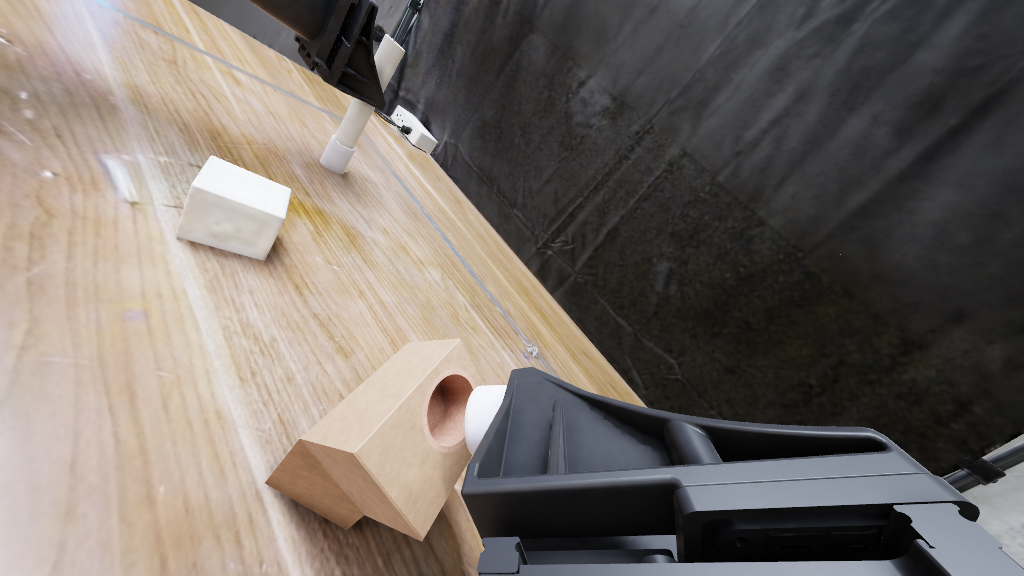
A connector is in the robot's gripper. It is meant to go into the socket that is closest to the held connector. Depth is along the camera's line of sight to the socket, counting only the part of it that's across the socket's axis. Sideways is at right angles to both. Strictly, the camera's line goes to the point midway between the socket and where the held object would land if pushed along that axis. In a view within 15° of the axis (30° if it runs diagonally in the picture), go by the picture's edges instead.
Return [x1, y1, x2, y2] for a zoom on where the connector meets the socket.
[390, 350, 550, 510]
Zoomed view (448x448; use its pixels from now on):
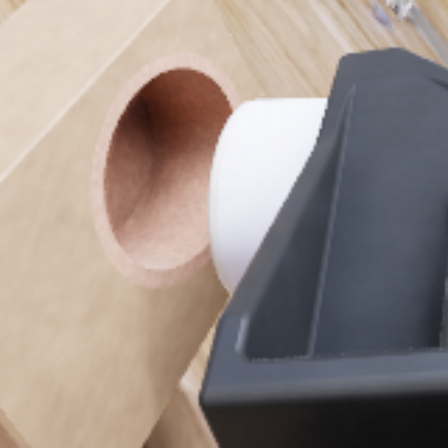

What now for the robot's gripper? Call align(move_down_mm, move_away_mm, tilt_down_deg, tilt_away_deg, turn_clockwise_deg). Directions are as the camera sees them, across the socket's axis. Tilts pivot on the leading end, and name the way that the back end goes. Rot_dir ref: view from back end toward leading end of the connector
align(-4.1, -0.4, 5, -15, 0)
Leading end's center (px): [248, 195]
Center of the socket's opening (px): [177, 164]
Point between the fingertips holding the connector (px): [394, 126]
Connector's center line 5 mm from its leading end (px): [273, 196]
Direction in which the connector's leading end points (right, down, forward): [-0.94, 0.12, 0.31]
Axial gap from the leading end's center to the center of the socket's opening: 18.8 mm
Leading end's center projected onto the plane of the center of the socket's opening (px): [175, 187]
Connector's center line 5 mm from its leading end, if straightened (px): [269, 198]
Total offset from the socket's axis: 4.2 mm
